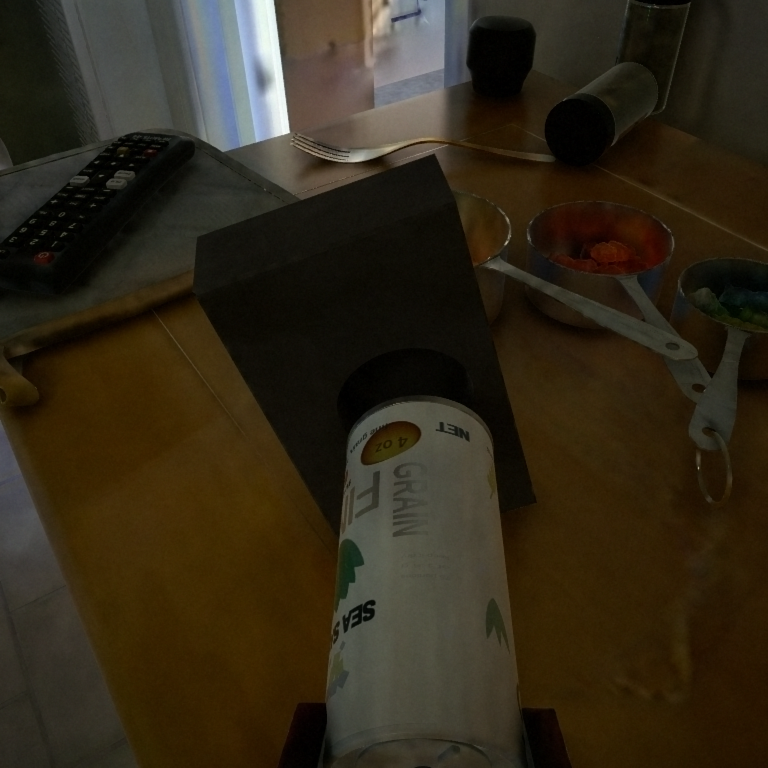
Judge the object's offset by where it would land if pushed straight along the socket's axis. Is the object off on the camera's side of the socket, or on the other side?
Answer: the camera's side

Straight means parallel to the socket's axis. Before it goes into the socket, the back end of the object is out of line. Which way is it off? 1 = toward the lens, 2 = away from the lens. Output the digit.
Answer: 1

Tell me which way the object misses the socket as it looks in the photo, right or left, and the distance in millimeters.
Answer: Right, 0.7 millimeters

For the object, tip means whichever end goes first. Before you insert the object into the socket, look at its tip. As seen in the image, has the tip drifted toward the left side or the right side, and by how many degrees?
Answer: The right side, 9.3 degrees
